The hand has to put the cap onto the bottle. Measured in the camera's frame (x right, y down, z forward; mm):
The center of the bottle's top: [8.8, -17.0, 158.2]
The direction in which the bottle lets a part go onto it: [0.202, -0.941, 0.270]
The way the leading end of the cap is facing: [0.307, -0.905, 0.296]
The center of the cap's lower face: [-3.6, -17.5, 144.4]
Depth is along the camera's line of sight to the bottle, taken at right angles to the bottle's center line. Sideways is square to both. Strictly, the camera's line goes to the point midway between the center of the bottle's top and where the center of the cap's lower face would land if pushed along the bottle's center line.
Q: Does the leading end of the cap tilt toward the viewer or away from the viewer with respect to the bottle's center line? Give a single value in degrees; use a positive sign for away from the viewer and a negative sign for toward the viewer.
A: 2
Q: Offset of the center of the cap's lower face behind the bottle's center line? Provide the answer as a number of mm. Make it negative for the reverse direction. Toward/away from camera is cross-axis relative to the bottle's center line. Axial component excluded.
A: -12.7
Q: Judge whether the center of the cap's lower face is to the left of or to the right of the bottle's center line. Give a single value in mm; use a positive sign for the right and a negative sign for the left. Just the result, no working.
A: -12.4
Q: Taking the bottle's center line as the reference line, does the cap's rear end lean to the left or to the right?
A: left
